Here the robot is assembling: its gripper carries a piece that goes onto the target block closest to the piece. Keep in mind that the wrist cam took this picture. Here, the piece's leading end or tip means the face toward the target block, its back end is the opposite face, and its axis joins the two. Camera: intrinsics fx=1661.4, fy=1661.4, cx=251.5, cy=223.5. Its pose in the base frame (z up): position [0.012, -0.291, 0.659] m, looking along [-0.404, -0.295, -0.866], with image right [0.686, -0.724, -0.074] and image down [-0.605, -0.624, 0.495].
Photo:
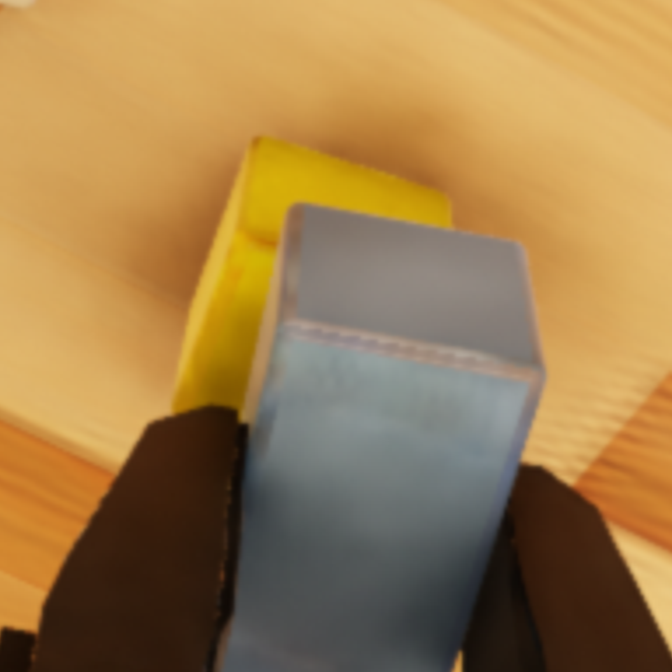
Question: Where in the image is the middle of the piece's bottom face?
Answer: (357, 420)

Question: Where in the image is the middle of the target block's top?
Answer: (309, 365)

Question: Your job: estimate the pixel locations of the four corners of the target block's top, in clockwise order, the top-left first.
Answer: (237, 233), (460, 304), (375, 486), (167, 422)

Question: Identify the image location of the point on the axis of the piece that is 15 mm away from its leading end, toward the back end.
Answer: (356, 493)

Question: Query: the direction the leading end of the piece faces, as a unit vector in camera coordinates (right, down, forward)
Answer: [0.06, -0.48, 0.88]

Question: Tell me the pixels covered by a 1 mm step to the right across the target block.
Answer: 7.8

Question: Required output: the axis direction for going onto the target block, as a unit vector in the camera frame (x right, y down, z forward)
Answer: [0.07, -0.49, 0.87]

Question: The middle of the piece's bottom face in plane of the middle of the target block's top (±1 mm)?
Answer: no

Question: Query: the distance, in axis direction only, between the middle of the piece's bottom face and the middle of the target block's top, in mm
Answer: 3.6

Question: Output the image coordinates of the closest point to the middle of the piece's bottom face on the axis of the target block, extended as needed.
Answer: (308, 381)

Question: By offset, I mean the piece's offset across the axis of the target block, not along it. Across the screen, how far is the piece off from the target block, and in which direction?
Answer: 6.5 mm to the right

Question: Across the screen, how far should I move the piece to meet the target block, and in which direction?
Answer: 6.5 mm to the left

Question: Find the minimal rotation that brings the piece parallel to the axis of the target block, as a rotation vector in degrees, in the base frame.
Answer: [0, -1, 0]

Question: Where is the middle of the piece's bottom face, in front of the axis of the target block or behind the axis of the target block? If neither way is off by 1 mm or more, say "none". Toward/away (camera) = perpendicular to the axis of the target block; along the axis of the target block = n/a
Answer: behind

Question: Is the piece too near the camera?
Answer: No

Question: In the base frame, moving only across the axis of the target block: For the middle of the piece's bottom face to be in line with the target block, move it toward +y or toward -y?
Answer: +y

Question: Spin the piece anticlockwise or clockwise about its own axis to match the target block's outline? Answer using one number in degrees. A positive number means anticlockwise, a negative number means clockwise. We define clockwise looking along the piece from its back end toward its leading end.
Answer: -8
